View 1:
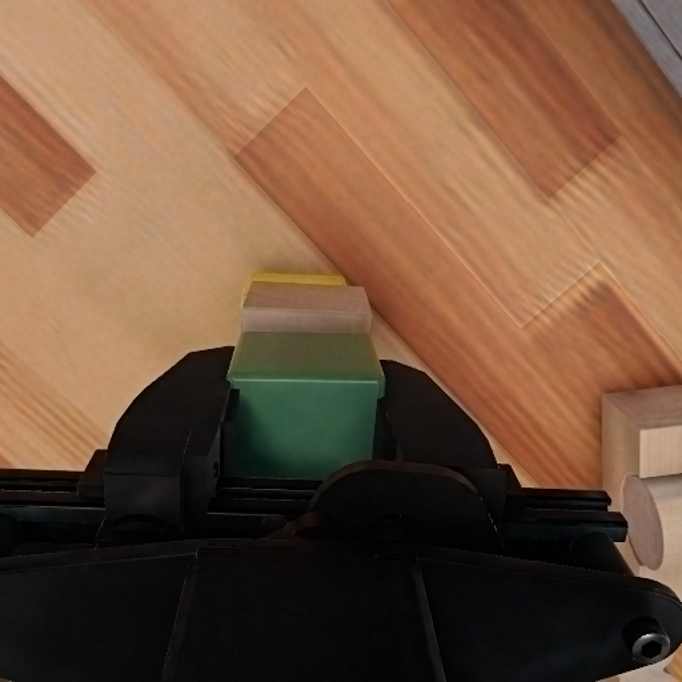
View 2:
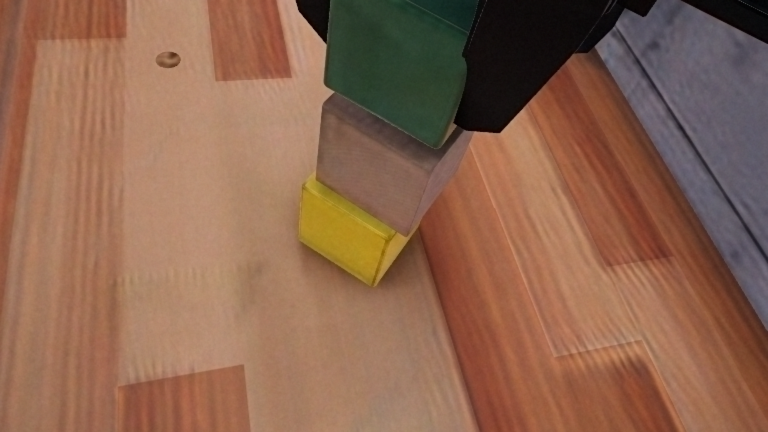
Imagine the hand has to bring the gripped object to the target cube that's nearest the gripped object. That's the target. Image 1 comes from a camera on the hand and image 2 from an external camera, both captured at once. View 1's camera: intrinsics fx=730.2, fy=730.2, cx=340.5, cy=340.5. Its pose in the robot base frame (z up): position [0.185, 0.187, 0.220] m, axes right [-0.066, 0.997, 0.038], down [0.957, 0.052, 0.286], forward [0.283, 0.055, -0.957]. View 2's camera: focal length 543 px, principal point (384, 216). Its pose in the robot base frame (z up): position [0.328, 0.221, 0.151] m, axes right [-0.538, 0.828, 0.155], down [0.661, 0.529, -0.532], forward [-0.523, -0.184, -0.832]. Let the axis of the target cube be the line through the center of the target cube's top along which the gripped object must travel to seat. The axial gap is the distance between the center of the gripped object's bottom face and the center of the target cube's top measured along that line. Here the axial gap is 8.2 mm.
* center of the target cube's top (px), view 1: (304, 371)
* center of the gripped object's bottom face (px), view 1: (304, 393)
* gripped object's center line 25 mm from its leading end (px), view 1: (304, 442)
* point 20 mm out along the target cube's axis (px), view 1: (303, 402)
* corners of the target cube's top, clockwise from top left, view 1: (240, 306), (373, 313), (364, 431), (237, 426)
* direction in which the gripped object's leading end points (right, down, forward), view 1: [-0.05, -0.30, 0.95]
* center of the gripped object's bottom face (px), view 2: (411, 80)
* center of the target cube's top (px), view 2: (409, 100)
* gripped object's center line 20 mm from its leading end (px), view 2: (433, 3)
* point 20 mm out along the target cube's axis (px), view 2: (427, 30)
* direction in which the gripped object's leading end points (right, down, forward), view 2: [-0.16, 0.52, 0.84]
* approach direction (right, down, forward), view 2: [-0.15, 0.53, 0.83]
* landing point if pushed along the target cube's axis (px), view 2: (404, 106)
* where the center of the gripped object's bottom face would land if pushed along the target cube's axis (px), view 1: (305, 381)
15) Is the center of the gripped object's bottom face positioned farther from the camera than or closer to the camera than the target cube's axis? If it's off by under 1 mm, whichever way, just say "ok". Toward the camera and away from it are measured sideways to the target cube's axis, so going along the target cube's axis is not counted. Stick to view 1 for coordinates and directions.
farther
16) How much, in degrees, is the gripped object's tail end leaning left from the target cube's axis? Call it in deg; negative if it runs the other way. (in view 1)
-1
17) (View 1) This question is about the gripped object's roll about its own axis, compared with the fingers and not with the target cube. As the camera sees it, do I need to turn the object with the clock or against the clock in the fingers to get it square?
with
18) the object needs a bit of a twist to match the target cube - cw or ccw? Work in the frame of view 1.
cw
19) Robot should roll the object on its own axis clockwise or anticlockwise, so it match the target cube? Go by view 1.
clockwise
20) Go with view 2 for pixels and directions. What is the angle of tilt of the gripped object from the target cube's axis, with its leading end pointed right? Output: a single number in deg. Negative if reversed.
0
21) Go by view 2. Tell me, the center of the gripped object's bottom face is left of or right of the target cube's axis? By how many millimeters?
left, 0.6 mm
